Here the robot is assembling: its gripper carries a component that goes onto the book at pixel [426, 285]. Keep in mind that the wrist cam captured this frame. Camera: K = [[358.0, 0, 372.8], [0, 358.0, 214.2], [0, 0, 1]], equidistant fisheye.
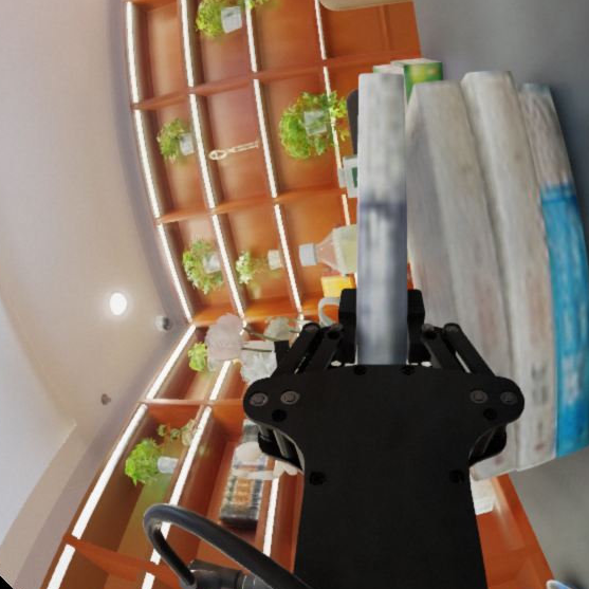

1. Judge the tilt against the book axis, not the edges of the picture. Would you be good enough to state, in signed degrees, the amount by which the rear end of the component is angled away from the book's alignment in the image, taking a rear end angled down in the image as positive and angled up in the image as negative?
-9°
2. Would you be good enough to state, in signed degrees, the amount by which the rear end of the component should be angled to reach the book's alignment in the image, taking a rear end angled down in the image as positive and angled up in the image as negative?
+9°
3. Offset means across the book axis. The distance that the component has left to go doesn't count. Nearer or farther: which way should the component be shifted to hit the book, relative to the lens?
Farther
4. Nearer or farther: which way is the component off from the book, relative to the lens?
Nearer
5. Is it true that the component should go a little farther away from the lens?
Yes
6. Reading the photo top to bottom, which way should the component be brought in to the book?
Toward the top
